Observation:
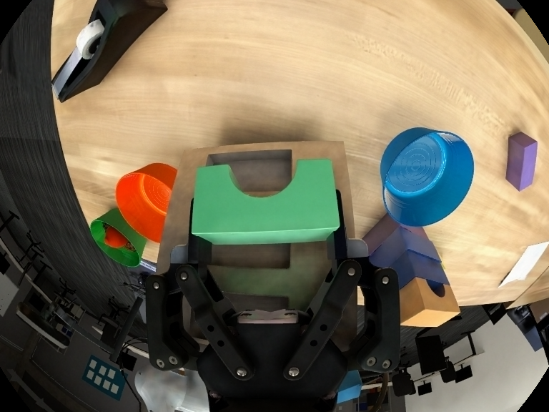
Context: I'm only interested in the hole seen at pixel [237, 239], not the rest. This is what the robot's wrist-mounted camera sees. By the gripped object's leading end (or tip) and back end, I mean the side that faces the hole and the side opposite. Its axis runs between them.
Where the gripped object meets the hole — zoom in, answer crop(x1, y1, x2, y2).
crop(110, 20, 420, 330)
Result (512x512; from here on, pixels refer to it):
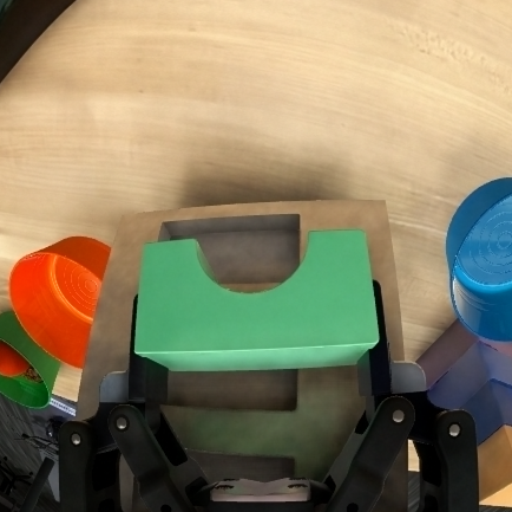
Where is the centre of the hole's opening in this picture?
x=210, y=362
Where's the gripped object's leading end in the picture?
x=262, y=322
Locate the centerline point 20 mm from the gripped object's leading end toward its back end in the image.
x=256, y=306
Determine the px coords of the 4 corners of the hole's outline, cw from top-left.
x=140, y=319, x=299, y=319, x=296, y=412, x=127, y=401
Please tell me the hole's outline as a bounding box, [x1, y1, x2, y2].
[127, 319, 299, 412]
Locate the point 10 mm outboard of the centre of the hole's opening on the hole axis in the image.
x=203, y=356
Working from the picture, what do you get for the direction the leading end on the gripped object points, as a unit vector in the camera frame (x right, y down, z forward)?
[0.08, 0.31, 0.95]
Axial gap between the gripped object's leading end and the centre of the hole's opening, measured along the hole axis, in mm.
13.6 mm
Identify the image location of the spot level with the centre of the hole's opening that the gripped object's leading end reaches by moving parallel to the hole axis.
x=266, y=333
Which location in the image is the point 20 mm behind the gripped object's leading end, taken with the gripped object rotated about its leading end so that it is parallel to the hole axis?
x=253, y=301
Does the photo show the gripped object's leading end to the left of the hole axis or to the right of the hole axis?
right
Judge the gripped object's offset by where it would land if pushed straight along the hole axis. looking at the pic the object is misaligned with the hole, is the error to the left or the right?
to the right
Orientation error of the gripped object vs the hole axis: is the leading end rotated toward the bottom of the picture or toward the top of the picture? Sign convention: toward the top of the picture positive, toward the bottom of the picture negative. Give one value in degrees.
+5.8
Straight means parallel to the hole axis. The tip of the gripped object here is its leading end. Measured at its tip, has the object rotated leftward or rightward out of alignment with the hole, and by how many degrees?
Leftward, 2.9°
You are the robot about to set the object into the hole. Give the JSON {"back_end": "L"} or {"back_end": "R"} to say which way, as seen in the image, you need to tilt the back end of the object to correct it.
{"back_end": "L"}
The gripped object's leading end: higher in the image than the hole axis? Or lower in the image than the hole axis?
higher
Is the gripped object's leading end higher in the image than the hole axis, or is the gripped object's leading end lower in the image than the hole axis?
higher
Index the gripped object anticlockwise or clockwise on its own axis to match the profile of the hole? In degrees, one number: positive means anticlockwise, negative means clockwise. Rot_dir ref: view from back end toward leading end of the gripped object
-3.7
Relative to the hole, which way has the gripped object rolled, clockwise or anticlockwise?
anticlockwise
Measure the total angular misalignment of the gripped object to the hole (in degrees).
6.5
